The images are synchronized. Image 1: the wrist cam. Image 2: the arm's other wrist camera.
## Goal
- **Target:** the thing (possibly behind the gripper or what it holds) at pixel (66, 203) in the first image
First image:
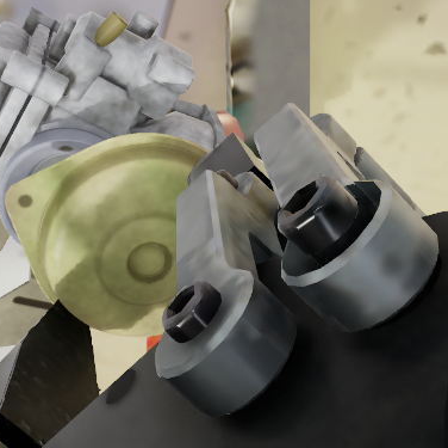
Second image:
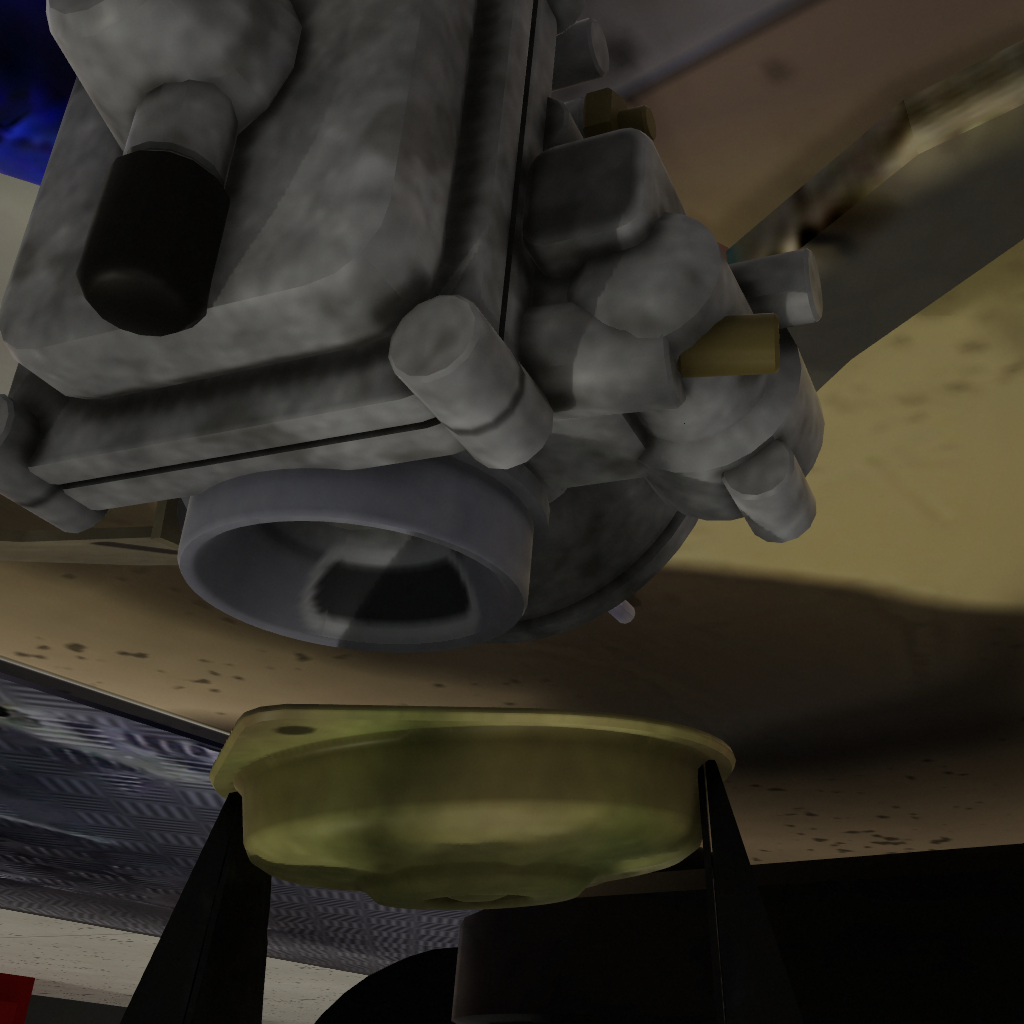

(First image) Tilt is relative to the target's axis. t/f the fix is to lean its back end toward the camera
false
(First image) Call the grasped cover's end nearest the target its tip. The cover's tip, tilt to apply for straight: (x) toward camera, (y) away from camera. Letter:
x
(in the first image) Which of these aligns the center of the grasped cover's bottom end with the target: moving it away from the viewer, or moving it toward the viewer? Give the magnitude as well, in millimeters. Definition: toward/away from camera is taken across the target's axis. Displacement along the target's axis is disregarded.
2.5 mm toward
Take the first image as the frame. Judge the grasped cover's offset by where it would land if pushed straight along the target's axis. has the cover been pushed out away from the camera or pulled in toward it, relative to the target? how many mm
pushed out away from the camera, 2.5 mm
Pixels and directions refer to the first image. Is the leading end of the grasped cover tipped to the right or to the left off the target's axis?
left
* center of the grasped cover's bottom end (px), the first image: (140, 238)
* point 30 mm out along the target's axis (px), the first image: (60, 266)
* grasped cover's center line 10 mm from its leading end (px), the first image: (148, 258)
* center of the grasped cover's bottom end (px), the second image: (474, 774)
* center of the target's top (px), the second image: (353, 593)
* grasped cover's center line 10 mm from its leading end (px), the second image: (477, 876)
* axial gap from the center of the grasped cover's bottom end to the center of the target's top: 13.7 mm
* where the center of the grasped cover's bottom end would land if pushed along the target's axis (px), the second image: (486, 647)
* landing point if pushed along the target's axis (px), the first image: (138, 212)
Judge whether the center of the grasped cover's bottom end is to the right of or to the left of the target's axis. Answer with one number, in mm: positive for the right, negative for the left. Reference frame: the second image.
14.2
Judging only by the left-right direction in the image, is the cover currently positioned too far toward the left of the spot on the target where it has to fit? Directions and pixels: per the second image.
No
